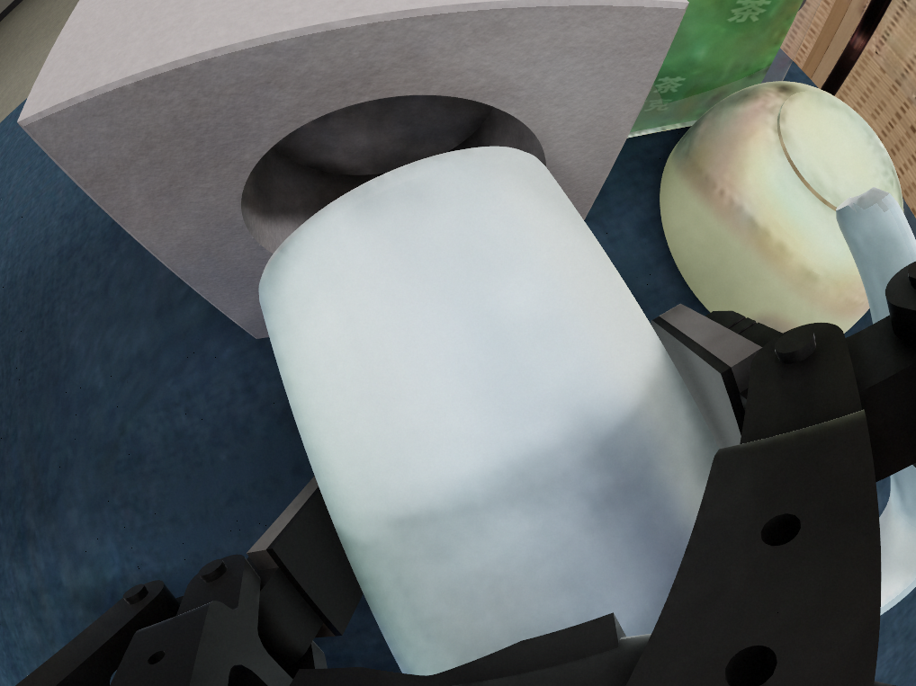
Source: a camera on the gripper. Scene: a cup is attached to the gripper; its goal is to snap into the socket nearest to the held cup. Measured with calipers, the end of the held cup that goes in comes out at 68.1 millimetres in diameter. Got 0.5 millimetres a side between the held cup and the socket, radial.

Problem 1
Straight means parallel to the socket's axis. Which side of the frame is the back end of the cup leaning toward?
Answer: Right
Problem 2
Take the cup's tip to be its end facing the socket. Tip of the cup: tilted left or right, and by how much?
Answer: Left by 14.2°
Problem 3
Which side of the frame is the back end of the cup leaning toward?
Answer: Right
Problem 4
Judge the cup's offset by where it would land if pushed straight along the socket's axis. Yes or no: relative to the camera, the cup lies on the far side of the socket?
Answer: No
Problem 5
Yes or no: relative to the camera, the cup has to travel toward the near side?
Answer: No
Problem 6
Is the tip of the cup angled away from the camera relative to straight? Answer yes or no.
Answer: no
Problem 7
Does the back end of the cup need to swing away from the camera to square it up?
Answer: No
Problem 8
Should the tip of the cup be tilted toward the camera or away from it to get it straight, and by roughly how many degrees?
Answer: Away from the camera, 8.9°
